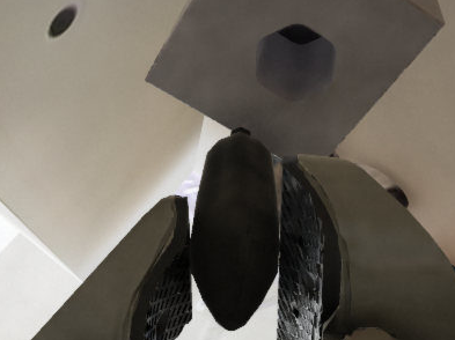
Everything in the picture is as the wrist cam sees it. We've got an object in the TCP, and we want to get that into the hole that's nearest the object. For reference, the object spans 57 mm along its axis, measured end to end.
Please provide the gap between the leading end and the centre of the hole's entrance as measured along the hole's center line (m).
0.0092 m

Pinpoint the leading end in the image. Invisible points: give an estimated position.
(240, 136)

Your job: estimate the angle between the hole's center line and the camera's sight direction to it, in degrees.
27°

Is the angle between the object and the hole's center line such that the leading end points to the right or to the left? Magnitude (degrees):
Left, 6°

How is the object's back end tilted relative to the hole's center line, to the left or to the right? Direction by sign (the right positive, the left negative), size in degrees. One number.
6

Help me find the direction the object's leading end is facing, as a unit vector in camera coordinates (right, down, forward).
[0.01, -0.61, 0.79]

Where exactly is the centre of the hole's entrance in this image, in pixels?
(295, 64)

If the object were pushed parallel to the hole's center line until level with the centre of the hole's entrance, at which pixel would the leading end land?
(245, 117)

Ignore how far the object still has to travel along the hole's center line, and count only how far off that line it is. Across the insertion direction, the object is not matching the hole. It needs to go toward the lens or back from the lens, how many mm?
Toward the lens, 18.0 mm.

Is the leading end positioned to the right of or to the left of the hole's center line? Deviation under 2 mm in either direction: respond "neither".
Left

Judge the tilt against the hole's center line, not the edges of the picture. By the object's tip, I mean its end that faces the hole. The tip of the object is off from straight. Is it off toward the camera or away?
toward

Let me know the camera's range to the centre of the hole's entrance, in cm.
16.0 cm

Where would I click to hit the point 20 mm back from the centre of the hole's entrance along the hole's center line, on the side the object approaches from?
(289, 104)
